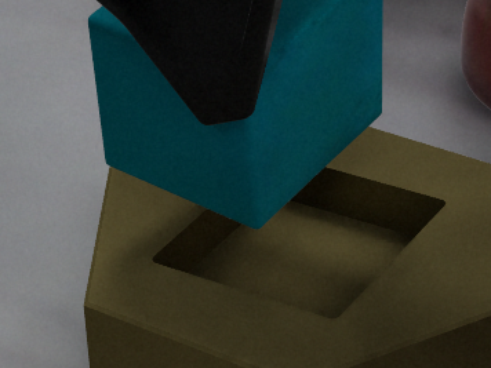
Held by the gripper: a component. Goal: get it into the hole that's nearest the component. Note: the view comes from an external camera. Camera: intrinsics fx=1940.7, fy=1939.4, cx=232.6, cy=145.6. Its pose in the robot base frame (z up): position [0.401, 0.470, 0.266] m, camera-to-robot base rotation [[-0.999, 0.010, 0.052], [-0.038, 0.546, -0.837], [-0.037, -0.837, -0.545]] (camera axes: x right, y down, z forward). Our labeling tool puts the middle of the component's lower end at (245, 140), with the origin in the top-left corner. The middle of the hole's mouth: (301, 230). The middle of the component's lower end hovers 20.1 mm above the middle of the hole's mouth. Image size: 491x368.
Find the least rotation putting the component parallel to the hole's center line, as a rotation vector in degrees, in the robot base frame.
[8, -2, 0]

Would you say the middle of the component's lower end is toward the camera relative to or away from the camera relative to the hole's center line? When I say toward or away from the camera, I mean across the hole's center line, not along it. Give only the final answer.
Away

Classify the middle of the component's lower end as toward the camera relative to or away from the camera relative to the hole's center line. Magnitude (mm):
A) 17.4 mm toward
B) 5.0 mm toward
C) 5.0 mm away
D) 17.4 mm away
C

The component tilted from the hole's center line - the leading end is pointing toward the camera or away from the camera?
Away

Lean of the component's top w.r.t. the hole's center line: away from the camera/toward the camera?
Toward

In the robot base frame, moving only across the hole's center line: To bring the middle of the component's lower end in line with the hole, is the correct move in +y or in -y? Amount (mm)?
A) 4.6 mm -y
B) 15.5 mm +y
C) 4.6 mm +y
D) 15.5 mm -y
C

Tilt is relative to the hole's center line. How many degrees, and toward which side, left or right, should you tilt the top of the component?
3 degrees, right

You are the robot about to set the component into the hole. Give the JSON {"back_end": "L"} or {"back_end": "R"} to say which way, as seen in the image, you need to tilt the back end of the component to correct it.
{"back_end": "R"}

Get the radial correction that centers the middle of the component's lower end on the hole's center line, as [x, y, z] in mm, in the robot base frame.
[-11.5, 4.6, 0.0]

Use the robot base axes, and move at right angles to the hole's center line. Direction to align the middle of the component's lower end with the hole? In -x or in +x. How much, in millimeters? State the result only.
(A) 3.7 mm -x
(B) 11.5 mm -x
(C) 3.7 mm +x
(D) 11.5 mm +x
B

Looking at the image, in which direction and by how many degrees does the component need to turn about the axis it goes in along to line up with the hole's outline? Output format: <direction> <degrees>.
counterclockwise 6

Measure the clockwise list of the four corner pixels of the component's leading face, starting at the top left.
(103, 166), (239, 51), (385, 115), (252, 240)

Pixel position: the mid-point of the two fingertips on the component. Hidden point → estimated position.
(285, 47)

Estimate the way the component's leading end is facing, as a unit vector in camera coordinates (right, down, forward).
[0.08, 0.75, 0.66]

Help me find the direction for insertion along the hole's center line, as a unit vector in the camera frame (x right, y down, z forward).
[0.04, 0.84, 0.55]

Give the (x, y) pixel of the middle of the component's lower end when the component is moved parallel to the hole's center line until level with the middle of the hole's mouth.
(248, 218)

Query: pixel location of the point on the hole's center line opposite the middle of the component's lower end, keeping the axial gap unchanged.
(299, 152)
